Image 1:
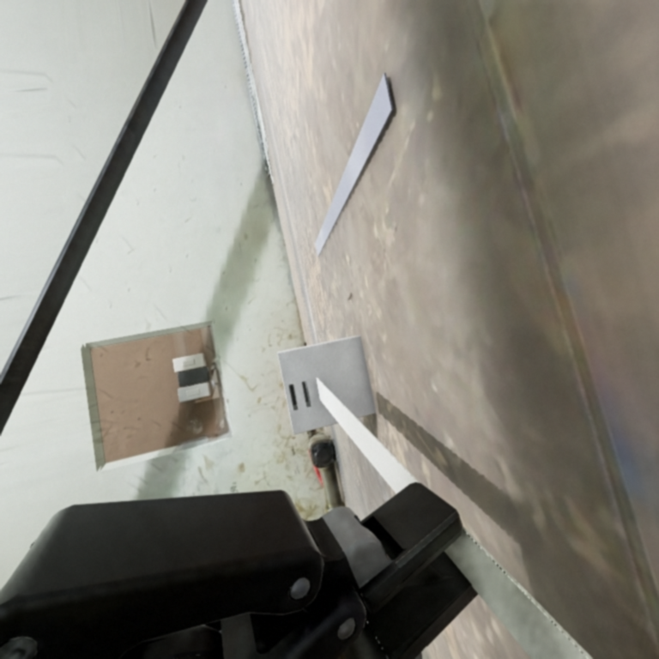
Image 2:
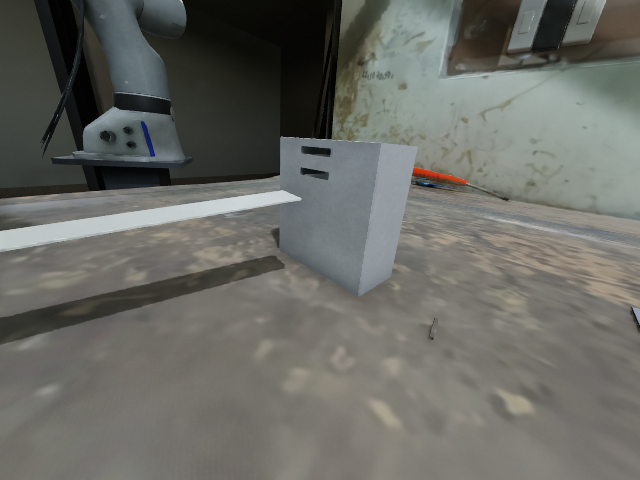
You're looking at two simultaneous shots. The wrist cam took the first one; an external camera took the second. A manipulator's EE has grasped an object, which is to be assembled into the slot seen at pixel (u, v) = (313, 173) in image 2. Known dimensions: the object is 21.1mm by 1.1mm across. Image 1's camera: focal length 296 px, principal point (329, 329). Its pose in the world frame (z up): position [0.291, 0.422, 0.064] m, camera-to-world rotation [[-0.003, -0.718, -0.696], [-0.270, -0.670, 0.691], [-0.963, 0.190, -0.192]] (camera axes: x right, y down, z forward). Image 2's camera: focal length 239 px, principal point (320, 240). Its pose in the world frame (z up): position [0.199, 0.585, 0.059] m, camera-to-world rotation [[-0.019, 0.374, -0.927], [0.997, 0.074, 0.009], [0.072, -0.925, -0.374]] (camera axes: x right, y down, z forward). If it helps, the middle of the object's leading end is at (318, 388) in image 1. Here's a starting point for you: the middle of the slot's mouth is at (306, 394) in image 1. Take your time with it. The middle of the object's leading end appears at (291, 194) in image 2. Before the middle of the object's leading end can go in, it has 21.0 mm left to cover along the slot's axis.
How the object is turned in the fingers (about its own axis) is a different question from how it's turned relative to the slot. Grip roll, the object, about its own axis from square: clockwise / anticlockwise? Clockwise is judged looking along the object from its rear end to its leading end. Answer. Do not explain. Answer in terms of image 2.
Clockwise
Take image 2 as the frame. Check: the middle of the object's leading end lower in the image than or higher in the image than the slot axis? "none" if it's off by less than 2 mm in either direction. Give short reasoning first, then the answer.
Leading end at (291, 194), slot at (313, 173)
Gap along the axis ≈ 21.0 mm
Pushed straight in, it lands at (319, 191)
Its miss has a component of 18.7 px toward the bottom of the picture
Scale that way ≈ 1.74 px/mm
Offset = 18.7 / 1.74 = 10.7 mm
So: Lower
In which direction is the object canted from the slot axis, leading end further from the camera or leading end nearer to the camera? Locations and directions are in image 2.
Nearer
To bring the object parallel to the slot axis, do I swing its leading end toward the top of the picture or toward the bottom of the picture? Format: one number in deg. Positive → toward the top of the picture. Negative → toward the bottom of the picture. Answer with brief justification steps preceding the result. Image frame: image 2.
Leading end at (291, 194)
50 mm back along its center line: (187, 211)
If it were straight, that would be at (191, 206)
The difference has a component of 6.1 px toward the bottom of the picture
At about 2.49 px/mm, that's 6.1 / 2.49 = 2.4 mm
Its rear end leans asin(2.4 / 50) = 3° that way, so its leading end points toward the top of the picture
So: -3
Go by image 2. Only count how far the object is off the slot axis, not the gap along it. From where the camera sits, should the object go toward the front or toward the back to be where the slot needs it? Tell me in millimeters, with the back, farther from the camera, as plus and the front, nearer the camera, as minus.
+3.9 mm
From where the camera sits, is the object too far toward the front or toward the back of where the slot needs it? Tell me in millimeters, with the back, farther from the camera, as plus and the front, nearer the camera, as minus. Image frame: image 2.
-3.9 mm
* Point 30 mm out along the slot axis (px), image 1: (310, 400)
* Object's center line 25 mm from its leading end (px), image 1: (327, 398)
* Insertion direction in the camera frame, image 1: [-0.19, 0.05, 0.98]
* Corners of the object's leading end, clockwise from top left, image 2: (282, 190), (301, 198), (301, 200), (283, 192)
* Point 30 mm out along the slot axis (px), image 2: (270, 175)
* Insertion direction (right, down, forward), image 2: [0.71, -0.22, 0.67]
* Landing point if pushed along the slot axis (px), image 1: (315, 385)
